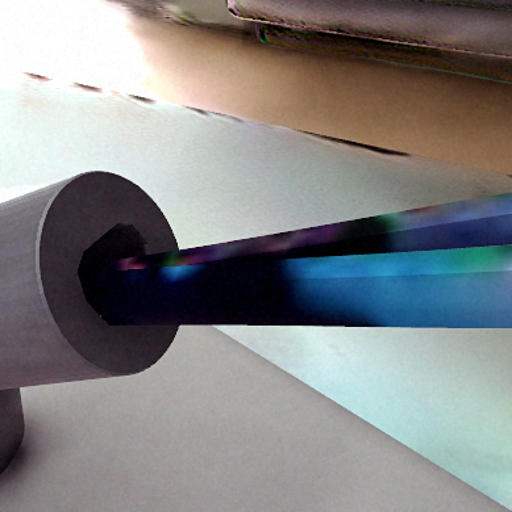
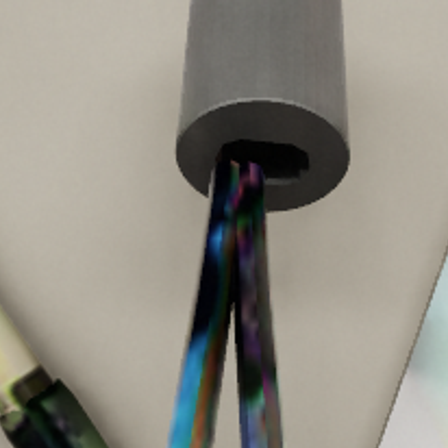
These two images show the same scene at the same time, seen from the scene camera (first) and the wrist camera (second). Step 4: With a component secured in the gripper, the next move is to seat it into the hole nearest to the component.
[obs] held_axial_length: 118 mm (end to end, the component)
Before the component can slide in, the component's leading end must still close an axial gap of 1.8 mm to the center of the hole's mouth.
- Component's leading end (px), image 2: (238, 173)
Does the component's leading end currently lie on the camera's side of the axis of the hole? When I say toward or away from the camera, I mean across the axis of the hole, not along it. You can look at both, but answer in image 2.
No
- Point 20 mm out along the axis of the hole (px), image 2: (261, 240)
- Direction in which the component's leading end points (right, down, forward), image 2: [0.01, -0.94, 0.33]
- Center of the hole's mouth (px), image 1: (118, 270)
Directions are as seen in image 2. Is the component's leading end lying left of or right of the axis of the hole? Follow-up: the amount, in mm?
5.4 mm left
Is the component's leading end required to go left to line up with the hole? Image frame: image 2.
No
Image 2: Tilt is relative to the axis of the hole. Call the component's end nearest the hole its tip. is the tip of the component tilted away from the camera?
no
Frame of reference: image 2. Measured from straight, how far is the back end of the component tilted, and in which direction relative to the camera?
6°, away from the camera
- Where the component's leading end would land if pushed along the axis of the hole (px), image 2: (238, 167)
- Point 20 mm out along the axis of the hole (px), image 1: (201, 250)
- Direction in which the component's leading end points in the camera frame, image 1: [-0.77, 0.12, 0.63]
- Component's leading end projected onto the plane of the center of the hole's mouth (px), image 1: (107, 294)
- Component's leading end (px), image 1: (114, 293)
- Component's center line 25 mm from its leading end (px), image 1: (231, 282)
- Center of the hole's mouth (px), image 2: (262, 163)
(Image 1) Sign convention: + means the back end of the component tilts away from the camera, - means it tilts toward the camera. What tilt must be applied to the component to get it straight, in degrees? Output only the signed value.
-3
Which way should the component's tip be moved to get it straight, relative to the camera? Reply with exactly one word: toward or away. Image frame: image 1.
away
